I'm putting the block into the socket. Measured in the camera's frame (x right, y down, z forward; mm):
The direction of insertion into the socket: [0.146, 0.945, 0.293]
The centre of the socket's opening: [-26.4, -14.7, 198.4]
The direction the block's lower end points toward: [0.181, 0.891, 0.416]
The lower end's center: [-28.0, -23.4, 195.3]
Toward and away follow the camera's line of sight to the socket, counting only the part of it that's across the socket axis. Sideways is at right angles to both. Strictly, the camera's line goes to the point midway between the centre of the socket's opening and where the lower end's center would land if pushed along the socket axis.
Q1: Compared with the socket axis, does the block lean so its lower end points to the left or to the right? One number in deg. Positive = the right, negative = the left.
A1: 3
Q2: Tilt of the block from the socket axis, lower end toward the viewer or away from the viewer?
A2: Away
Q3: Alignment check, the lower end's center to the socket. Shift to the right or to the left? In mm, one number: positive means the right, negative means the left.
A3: 0.3
